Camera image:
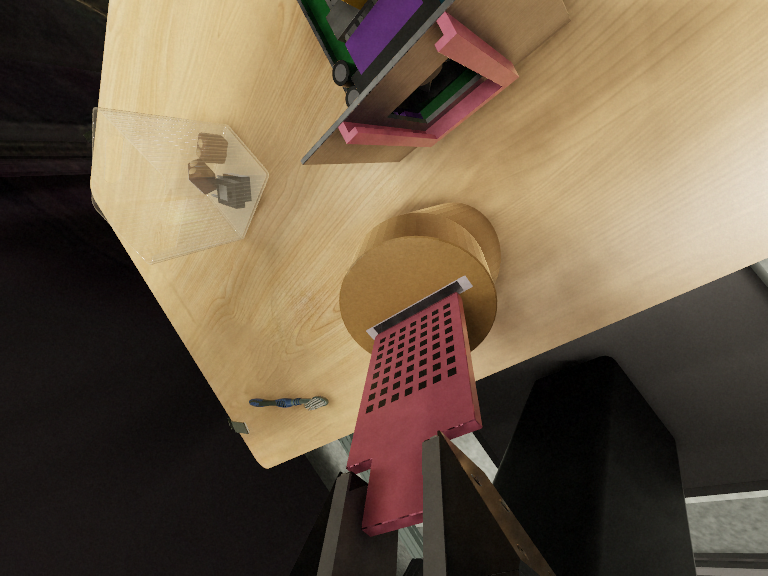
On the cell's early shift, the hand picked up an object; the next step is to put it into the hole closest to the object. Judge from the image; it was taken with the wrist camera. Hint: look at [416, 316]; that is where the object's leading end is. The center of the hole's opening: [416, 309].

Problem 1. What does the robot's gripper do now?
Move the object 2.6 mm to the near side. Then push it straight in.

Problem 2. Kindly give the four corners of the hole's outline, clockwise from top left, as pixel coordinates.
[372, 327], [457, 280], [464, 290], [380, 335]

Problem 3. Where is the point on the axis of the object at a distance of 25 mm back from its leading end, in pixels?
[414, 343]

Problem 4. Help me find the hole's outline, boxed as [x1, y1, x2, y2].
[372, 280, 464, 335]

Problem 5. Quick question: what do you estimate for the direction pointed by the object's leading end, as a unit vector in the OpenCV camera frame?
[0.11, -0.48, 0.87]

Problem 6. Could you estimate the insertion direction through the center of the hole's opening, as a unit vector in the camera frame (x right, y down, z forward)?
[0.10, -0.50, 0.86]

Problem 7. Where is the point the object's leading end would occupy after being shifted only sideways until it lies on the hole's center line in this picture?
[416, 312]

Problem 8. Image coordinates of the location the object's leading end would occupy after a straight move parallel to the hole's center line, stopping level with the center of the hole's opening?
[416, 313]

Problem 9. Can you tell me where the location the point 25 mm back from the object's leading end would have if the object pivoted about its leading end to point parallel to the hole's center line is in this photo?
[415, 344]

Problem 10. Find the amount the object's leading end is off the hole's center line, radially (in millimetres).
2.7
